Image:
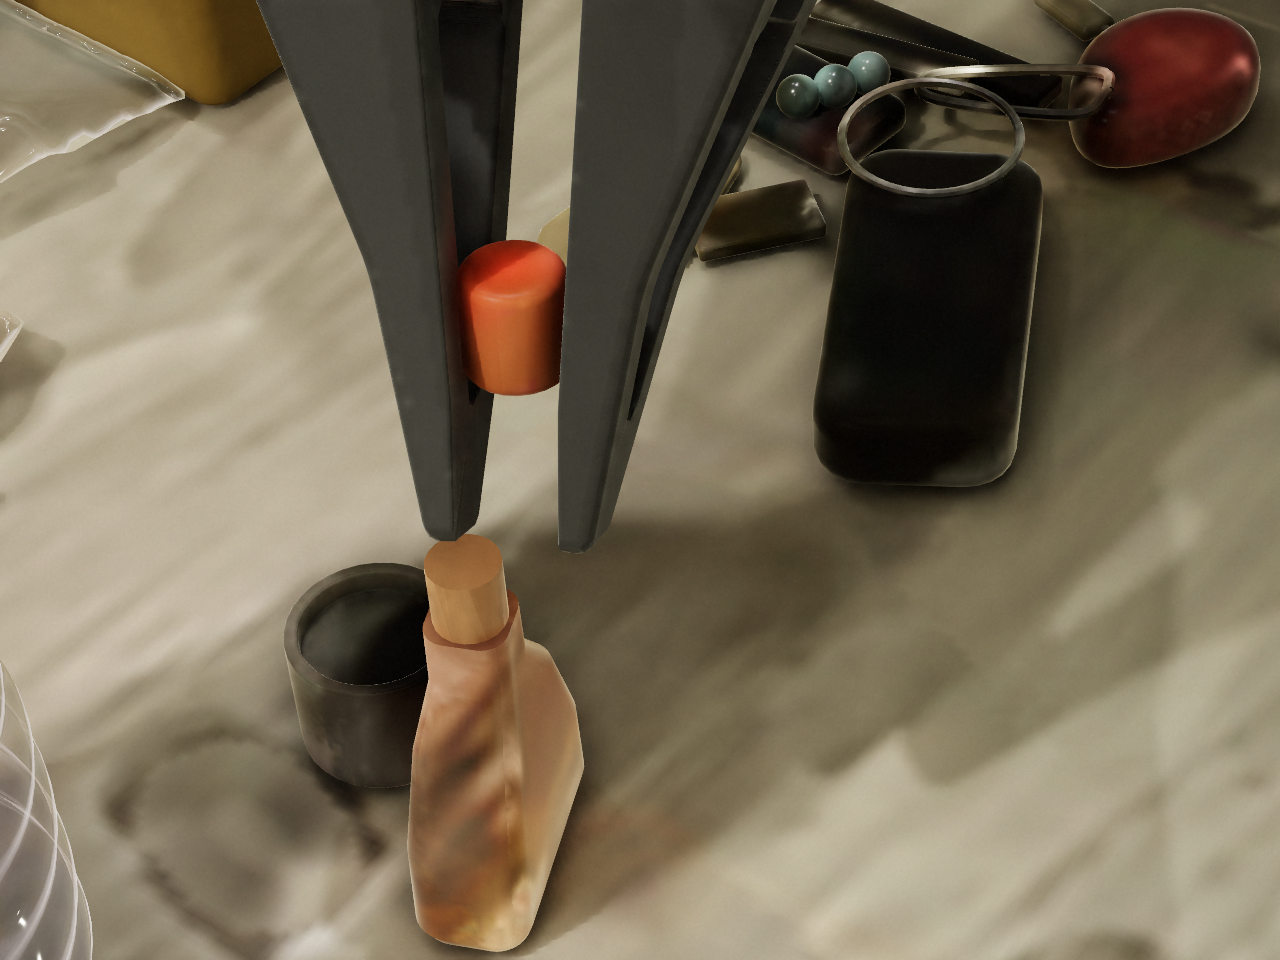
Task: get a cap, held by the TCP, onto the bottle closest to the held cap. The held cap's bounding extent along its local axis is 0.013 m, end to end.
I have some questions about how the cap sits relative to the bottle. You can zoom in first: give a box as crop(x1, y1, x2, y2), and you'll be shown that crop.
crop(260, 170, 840, 750)
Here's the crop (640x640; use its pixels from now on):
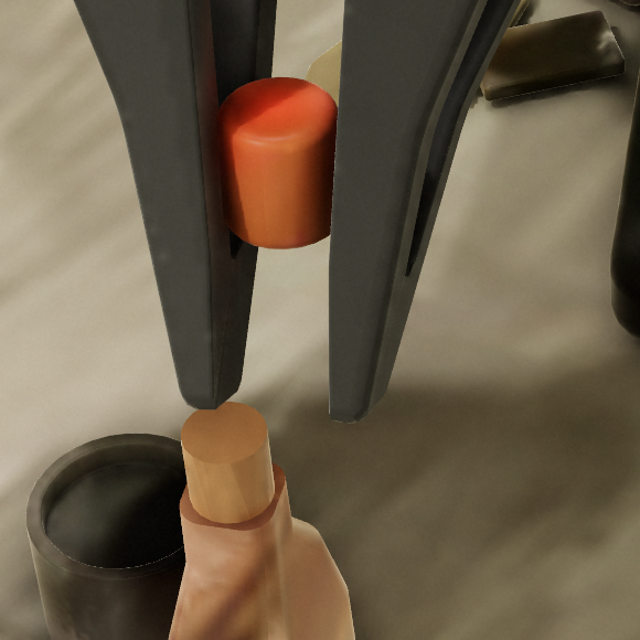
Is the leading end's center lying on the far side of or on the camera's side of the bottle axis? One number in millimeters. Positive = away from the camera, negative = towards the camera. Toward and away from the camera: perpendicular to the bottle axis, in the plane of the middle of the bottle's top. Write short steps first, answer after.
Leading end at (286, 215), bottle at (224, 432)
Gap along the axis ≈ 32.0 mm
Pushed straight on, it lands at (311, 437)
Its miss has a component of 15.7 px towards the camera
Scale that way ≈ 6.71 px/mm
Offset = 15.7 / 6.71 = 2.3 mm
Answer: -2.3
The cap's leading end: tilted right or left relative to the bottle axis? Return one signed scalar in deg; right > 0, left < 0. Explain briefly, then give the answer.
Leading end at (286, 215)
10 mm back along its center line: (279, 135)
If it were straight, that would be at (277, 140)
The difference has a component of 2.1 px right
At about 10.23 px/mm, that's 2.1 / 10.23 = 0.2 mm
Its upper end leans asin(0.2 / 10) = 1° that way, so its leading end points left
Answer: -1
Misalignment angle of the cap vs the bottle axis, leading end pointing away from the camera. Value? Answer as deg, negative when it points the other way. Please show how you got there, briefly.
If it were straight, the cap would be seen about 48° from end-on
It's seen about 52° from end-on
Its upper end leans 52 - 48 = 4° away from the camera, so its leading end points towards the camera
Answer: -4
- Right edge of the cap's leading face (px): (349, 208)
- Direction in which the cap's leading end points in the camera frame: [0.04, 0.76, 0.65]
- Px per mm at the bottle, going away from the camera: 6.7
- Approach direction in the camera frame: [0.06, 0.71, 0.70]
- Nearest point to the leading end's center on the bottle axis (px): (193, 211)
